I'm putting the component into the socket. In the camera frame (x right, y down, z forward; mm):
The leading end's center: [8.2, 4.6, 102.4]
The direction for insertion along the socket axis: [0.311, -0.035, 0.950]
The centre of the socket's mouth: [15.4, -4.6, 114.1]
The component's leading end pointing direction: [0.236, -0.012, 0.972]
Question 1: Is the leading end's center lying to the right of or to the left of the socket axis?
left

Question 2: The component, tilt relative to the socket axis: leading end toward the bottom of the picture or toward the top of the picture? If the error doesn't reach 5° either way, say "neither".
neither

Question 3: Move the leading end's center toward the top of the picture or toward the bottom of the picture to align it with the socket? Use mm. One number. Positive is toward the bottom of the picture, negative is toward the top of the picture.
-8.7

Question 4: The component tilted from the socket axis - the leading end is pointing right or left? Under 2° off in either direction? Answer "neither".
left
